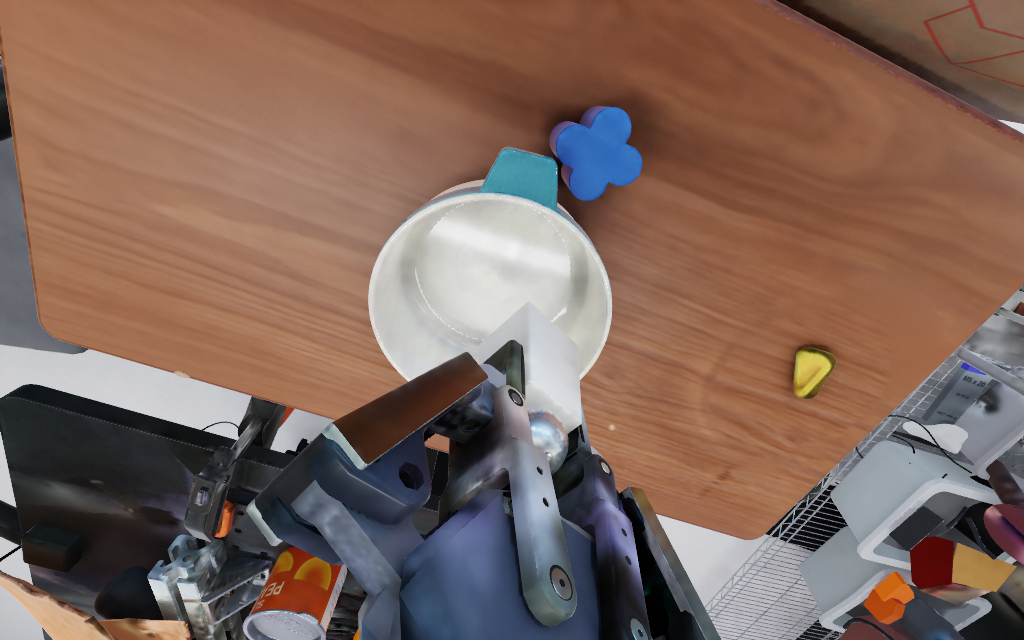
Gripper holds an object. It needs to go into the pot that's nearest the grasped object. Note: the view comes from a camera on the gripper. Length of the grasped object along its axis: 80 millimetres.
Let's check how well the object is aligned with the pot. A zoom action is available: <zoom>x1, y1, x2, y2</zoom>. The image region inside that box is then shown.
<zoom>160, 0, 770, 610</zoom>
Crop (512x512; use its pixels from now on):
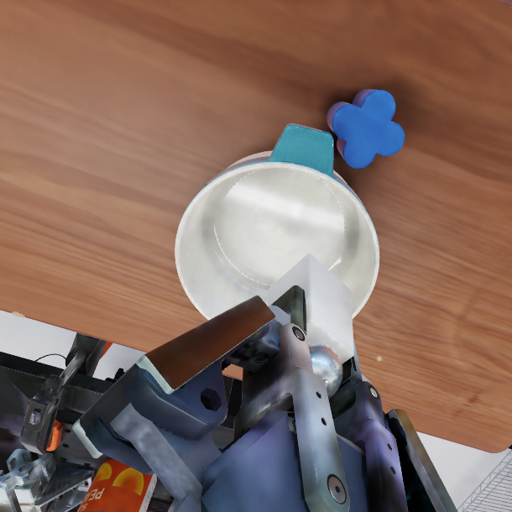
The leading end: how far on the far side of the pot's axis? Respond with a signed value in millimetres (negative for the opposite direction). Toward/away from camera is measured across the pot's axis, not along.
8
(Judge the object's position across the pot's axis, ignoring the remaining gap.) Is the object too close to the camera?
No.
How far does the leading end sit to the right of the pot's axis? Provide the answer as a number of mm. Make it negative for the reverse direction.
19
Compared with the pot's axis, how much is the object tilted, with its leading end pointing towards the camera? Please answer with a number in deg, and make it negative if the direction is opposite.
0
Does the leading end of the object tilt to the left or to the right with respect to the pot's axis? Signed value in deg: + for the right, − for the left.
0
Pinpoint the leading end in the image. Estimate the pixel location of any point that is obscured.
(308, 289)
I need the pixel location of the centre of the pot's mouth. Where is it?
(277, 266)
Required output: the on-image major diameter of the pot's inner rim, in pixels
197
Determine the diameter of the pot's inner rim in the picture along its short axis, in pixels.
174
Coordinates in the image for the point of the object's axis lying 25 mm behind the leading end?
(309, 314)
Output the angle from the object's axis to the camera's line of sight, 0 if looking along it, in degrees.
31
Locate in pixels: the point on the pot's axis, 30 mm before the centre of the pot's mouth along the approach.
(274, 292)
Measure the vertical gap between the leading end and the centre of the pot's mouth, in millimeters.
12
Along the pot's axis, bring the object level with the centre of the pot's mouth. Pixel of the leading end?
(308, 279)
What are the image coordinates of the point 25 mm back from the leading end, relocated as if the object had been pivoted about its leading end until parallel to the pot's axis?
(309, 314)
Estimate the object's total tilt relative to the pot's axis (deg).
0
